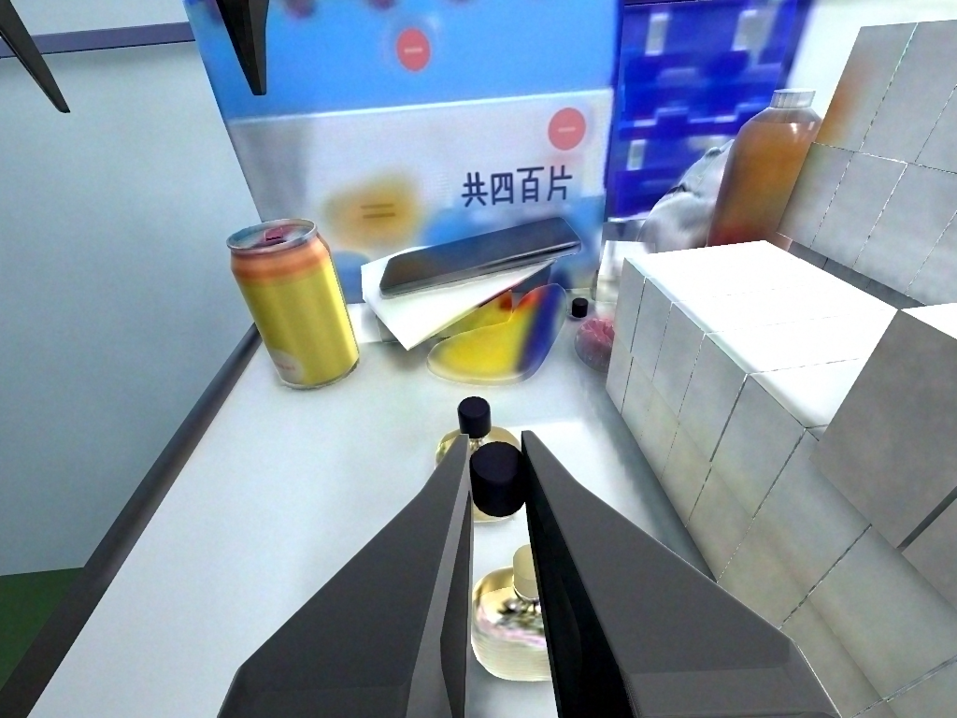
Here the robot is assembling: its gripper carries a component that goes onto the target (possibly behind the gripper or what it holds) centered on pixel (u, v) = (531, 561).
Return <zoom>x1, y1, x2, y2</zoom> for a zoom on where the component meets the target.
<zoom>380, 430, 560, 610</zoom>
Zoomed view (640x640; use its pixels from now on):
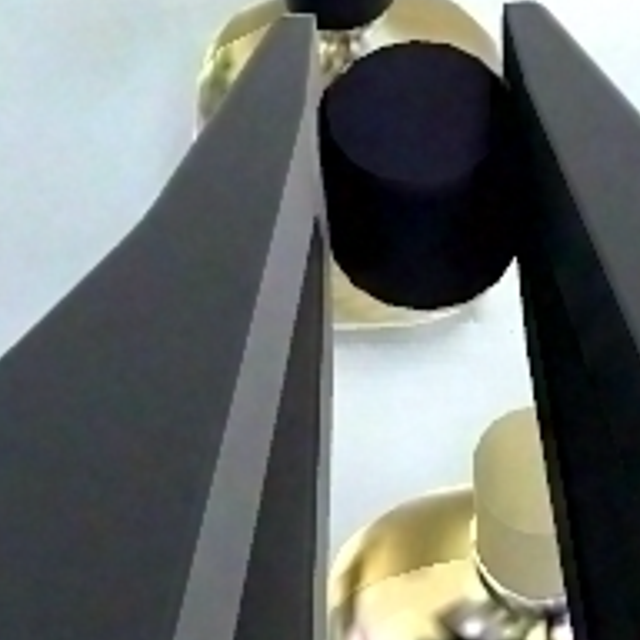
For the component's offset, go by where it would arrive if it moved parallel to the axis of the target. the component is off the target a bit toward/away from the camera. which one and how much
away, 2.3 mm
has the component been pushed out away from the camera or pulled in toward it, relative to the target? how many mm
pushed out away from the camera, 2.3 mm
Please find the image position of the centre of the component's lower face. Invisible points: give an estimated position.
[424, 228]
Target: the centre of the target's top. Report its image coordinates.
[537, 468]
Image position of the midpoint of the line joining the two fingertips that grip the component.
[412, 68]
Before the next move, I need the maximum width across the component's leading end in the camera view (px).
195 px
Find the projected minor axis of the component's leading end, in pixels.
164 px
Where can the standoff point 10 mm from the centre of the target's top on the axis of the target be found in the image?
[538, 407]
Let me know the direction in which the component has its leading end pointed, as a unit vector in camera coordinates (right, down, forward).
[0.07, 0.81, 0.58]
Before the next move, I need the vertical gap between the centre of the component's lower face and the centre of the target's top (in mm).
31.6 mm
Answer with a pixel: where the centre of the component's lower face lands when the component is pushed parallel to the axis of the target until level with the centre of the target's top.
[438, 442]
